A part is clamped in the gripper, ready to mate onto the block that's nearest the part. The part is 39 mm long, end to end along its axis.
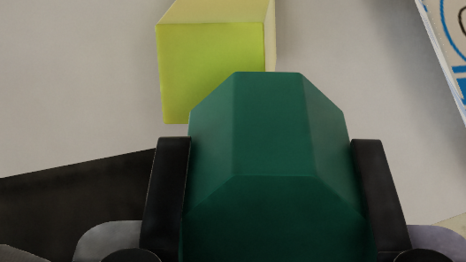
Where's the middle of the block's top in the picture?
(211,75)
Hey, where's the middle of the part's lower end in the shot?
(266,137)
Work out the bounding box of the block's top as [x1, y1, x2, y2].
[153, 22, 267, 125]
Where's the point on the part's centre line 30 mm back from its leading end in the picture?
(271,219)
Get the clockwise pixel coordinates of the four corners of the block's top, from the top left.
(153,24), (264,22), (267,124), (161,125)
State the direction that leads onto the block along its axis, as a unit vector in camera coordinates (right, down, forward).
[0.07, -0.33, 0.94]
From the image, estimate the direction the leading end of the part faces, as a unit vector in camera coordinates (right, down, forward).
[-0.02, -0.51, 0.86]
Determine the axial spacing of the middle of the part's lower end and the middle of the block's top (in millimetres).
22 mm
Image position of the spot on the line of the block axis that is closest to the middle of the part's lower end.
(199,104)
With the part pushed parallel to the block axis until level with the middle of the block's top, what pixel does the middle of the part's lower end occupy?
(271,104)
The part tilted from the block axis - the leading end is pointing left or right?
left
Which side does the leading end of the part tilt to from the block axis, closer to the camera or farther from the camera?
closer
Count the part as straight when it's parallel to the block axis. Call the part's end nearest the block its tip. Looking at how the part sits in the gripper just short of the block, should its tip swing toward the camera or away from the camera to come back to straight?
Its tip should swing 10° away from the camera.
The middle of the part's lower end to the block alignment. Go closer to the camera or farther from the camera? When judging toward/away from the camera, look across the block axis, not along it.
closer
